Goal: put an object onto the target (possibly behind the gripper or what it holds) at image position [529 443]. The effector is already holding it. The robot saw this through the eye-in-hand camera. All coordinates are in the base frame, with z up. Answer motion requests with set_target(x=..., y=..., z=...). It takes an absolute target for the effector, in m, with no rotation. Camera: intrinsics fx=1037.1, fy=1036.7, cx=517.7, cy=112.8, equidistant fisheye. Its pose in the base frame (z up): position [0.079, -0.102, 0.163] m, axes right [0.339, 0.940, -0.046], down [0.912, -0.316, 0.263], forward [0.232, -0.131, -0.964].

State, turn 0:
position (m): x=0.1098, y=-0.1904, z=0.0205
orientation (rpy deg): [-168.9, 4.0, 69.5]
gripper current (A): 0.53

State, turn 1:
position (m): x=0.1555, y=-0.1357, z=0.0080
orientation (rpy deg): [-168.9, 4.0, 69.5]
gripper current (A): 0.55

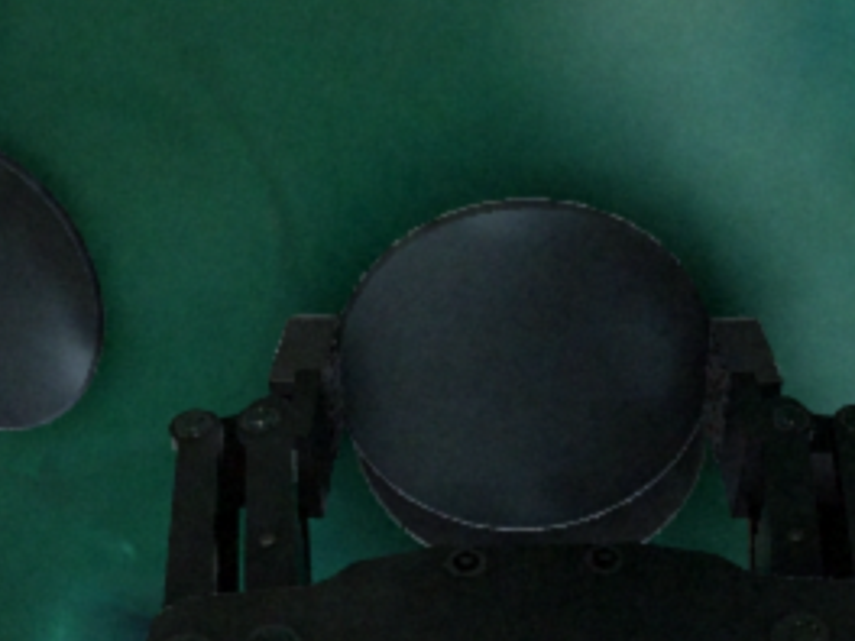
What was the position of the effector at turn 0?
x=0.1098, y=-0.1904, z=0.0205
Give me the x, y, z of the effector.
x=0.1555, y=-0.1357, z=0.0080
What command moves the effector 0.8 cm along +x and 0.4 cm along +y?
set_target(x=0.1635, y=-0.1317, z=0.0080)
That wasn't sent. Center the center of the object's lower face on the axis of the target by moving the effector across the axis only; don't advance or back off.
set_target(x=0.1717, y=-0.1408, z=0.0080)
